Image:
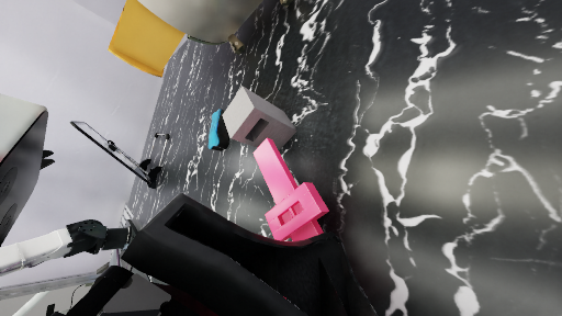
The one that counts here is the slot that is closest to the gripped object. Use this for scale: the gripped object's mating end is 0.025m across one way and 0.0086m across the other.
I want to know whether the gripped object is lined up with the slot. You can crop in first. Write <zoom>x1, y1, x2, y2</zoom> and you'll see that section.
<zoom>190, 70, 330, 210</zoom>
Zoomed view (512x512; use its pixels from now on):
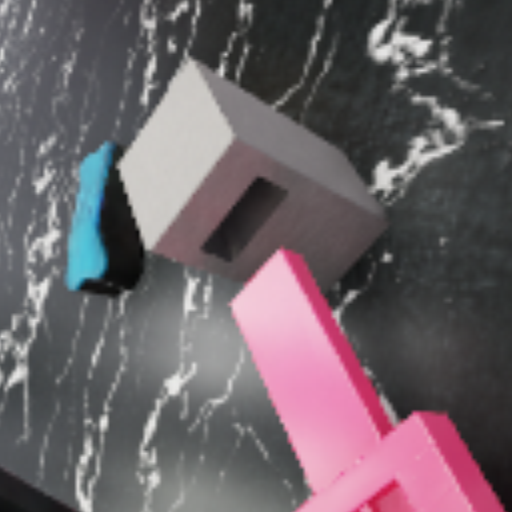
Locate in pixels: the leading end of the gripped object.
(264, 279)
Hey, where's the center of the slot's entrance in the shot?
(244, 221)
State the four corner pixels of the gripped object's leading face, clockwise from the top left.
(280, 246), (300, 253), (249, 309), (228, 304)
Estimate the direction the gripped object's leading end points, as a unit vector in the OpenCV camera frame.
[-0.41, -0.76, 0.50]
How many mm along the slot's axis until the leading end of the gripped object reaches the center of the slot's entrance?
15 mm
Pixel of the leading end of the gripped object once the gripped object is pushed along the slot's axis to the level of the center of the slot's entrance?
(247, 245)
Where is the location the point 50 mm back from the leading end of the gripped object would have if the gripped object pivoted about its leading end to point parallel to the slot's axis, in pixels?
(330, 415)
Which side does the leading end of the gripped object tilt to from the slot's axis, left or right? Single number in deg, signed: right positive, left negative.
0
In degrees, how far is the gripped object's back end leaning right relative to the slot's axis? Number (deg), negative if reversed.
0
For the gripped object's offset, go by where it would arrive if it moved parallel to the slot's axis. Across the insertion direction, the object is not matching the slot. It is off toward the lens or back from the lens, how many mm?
Back from the lens, 9 mm.
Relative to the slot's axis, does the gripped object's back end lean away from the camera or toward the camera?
Away
